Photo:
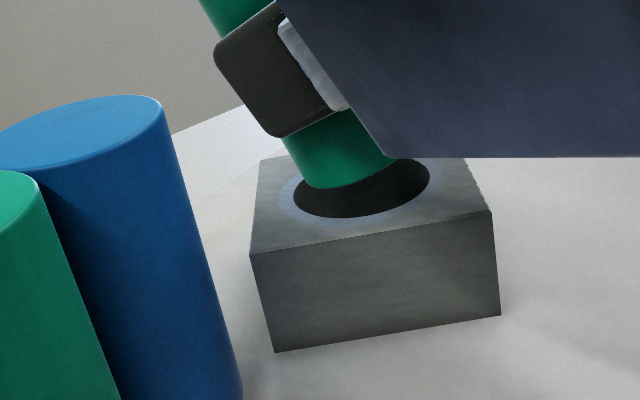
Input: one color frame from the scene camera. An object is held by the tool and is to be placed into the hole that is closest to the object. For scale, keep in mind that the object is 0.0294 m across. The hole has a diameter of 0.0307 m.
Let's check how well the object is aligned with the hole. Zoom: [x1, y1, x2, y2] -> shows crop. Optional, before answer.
[210, 20, 470, 280]
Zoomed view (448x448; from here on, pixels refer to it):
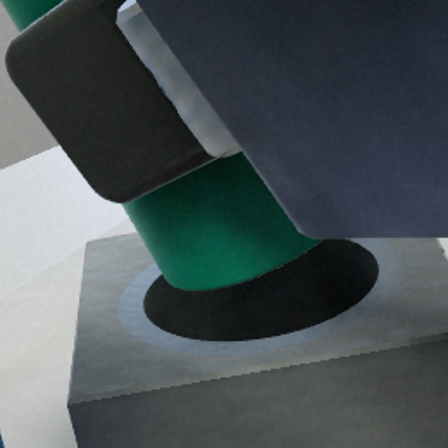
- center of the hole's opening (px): (259, 283)
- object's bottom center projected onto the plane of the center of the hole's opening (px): (277, 281)
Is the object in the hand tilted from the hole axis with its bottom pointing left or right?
right
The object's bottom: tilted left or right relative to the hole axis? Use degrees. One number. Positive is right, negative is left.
17
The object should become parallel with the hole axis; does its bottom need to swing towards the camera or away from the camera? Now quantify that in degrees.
0 degrees
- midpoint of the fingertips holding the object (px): (151, 58)
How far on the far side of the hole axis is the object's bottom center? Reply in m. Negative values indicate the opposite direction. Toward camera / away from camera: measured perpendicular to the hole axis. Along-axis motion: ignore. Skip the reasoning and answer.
0.000
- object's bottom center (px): (267, 223)
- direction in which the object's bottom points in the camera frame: [0.47, 0.79, 0.39]
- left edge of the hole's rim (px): (143, 303)
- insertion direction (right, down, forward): [0.18, 0.88, 0.43]
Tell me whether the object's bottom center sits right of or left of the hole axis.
right
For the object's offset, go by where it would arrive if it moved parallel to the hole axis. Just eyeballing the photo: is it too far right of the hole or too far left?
It's too far right.
